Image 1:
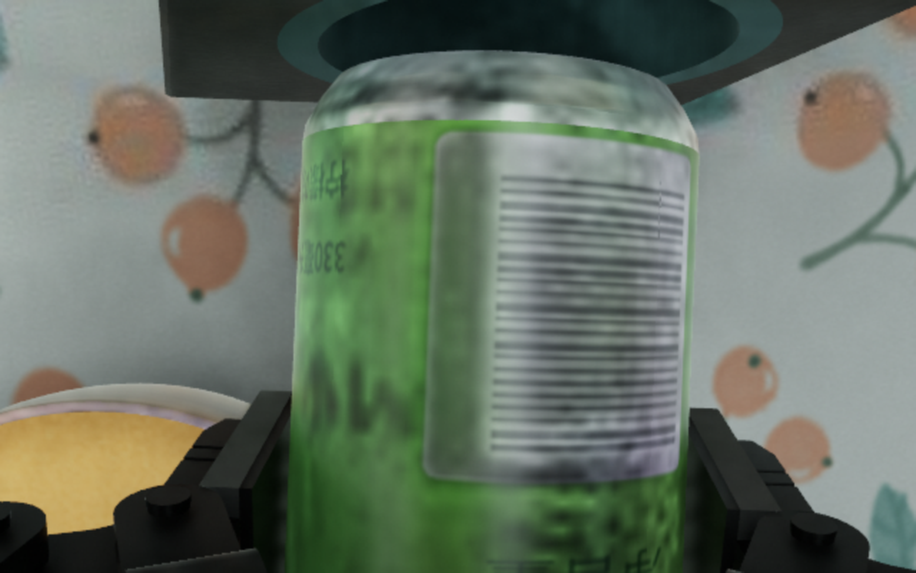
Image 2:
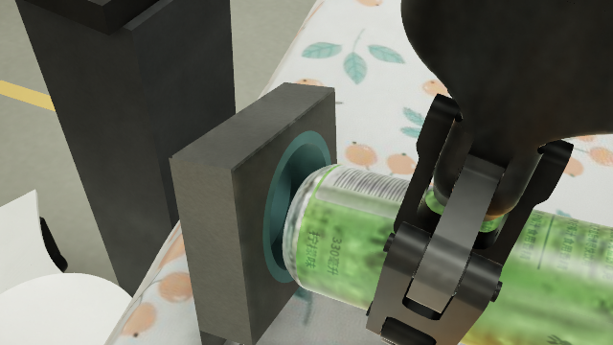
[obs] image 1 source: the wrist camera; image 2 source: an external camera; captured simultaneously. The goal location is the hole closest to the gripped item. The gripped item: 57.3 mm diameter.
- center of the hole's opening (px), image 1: (525,49)
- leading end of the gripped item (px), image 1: (501,90)
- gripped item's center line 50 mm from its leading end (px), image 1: (487,430)
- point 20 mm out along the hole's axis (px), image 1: (528,190)
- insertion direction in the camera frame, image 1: [-0.02, -1.00, 0.03]
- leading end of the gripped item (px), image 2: (309,222)
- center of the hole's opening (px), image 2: (301,206)
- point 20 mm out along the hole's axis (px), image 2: (342,215)
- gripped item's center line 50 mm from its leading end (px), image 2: (415,252)
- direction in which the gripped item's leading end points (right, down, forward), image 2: [-0.87, -0.21, 0.43]
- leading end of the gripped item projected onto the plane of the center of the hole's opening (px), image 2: (300,220)
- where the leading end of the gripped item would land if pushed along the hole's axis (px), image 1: (501,59)

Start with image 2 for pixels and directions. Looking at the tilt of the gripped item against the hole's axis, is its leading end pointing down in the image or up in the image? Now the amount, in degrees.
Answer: up, 3.5°

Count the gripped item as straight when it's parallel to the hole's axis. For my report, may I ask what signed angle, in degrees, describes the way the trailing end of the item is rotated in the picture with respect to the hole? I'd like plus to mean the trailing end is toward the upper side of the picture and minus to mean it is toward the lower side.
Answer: -3.5°

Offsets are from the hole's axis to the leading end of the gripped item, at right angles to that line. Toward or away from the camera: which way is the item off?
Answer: Away from the camera

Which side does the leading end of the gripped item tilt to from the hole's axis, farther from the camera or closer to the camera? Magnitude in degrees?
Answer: farther, 1.4°

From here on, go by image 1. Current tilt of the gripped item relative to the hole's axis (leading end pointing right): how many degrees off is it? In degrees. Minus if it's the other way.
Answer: +3.7

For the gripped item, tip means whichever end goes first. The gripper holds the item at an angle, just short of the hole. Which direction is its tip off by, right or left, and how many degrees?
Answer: Right, 3.7 degrees

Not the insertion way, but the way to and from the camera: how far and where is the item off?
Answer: 5 mm too far from the camera

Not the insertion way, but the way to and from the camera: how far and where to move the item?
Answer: 5 mm closer to the camera
